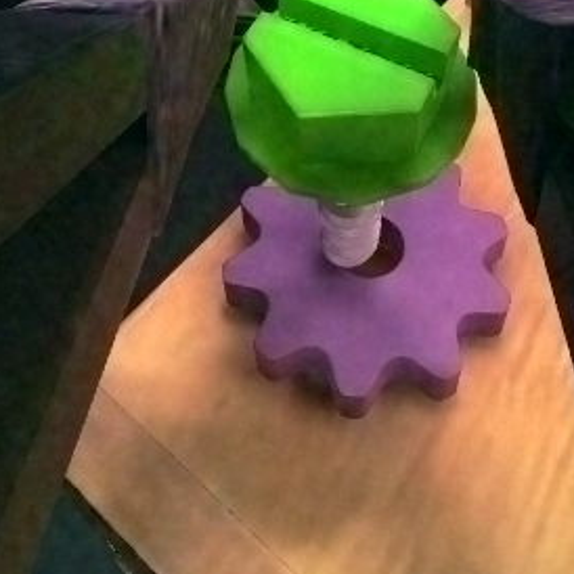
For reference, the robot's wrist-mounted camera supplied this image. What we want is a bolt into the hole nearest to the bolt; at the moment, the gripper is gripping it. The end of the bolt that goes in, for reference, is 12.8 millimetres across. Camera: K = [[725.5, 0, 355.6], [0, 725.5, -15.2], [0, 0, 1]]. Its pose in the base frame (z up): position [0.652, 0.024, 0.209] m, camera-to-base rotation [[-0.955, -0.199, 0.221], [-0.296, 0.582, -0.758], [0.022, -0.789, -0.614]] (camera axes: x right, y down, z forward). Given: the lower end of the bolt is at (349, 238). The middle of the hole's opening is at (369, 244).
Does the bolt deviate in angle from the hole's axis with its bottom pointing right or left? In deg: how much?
right, 0.1°

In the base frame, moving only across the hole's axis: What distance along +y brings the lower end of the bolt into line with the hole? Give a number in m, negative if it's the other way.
-0.0022

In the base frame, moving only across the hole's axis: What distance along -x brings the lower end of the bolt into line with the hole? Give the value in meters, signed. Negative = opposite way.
+0.0033

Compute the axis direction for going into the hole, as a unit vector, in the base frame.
[0.00, 0.00, -1.00]

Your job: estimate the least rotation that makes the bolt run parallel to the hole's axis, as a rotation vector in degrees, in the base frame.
[9, 2, 0]

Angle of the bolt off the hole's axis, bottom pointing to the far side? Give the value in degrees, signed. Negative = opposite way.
+9.6

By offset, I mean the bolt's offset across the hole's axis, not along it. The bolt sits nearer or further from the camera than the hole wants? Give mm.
Nearer, 1.3 mm.

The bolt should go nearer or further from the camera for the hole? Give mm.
Further, 1.3 mm.

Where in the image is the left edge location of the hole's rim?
(333, 242)

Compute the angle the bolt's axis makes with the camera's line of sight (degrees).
23.3°

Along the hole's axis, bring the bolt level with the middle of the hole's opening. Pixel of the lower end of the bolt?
(348, 249)

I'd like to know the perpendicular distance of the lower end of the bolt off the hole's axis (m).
0.0040 m
